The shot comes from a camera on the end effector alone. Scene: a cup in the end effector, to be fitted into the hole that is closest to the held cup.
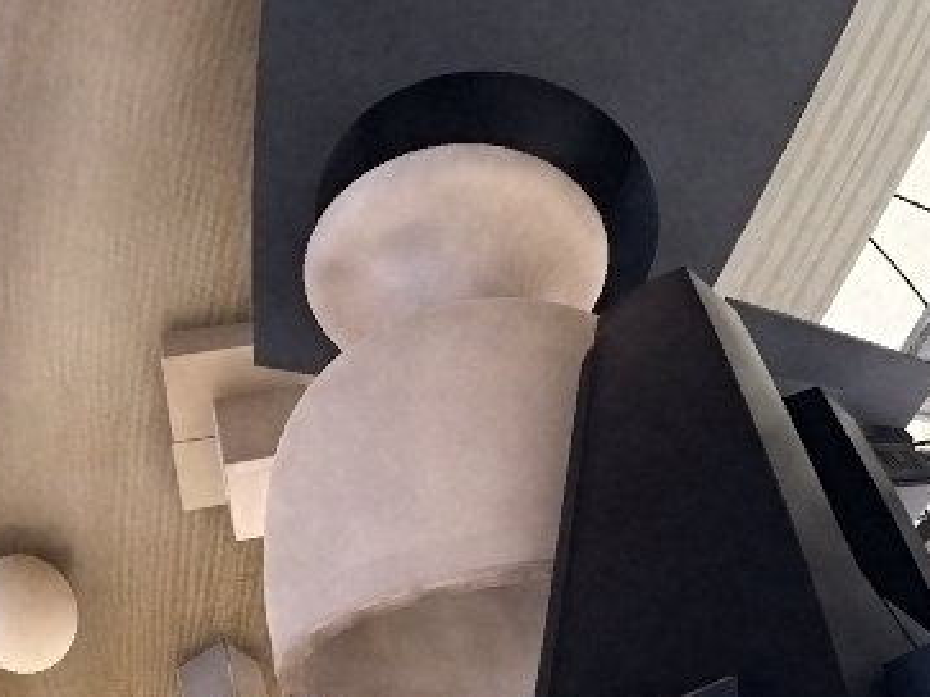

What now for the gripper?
Tilt the cup's tail end 11 deg left and 6 deg to the near side, pivoting on its leading end. Shift the cup 3.6 mm right. Then slide it straight in.
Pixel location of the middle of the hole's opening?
(485, 234)
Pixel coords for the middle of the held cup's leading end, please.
(456, 268)
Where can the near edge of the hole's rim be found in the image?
(509, 72)
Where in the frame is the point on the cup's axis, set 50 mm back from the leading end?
(509, 598)
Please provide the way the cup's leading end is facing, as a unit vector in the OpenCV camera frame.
[-0.14, -0.85, 0.51]
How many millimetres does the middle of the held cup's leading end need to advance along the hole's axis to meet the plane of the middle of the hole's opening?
8.5 mm
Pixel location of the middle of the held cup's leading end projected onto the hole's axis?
(482, 264)
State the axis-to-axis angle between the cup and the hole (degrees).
12 deg
